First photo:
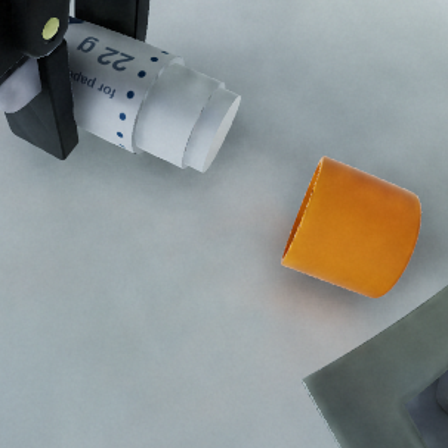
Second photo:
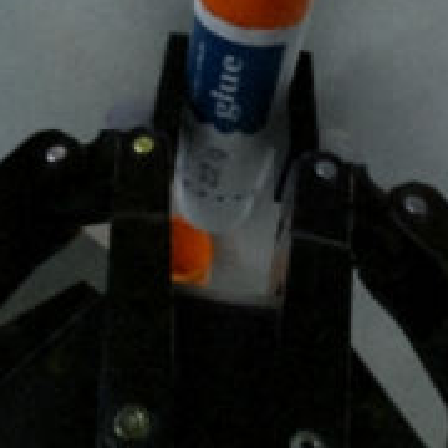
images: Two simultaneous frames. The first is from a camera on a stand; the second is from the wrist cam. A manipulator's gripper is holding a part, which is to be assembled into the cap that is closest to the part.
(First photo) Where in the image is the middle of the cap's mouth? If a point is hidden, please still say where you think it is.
(301, 209)

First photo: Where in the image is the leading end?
(221, 134)

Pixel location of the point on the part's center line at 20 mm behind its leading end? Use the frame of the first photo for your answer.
(152, 102)

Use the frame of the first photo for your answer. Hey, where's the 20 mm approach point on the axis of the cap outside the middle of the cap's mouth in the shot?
(223, 179)

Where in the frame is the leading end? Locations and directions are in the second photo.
(212, 204)

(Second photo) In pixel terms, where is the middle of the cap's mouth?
(174, 245)

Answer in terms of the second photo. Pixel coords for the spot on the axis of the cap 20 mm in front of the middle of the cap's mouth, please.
(180, 202)

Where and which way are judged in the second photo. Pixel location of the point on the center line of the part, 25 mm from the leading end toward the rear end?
(222, 151)

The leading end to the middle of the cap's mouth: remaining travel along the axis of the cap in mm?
24.9 mm

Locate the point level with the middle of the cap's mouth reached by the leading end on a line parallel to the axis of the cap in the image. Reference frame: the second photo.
(201, 258)

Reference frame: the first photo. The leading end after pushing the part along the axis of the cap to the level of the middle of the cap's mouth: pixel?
(316, 169)

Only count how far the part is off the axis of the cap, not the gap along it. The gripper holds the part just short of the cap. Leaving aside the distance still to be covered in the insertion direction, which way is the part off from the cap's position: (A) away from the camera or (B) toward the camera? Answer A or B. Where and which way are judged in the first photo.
A

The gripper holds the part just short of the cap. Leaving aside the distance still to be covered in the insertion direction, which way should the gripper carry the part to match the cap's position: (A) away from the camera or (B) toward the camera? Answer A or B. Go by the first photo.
B

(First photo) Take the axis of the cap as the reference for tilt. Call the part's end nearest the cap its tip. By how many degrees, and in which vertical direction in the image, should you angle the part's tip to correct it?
5° up

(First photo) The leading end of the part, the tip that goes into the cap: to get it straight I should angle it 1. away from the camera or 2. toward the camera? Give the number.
2

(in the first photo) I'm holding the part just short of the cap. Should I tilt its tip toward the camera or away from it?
Toward the camera.

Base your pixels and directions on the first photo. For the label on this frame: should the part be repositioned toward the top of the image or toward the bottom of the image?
Bottom

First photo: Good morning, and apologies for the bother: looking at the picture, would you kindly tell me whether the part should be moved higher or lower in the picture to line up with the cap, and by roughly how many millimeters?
Lower, by 10.2 mm

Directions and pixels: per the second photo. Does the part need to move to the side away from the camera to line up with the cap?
Yes

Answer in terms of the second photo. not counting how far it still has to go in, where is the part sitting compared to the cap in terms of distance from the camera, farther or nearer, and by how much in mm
nearer, 3.5 mm
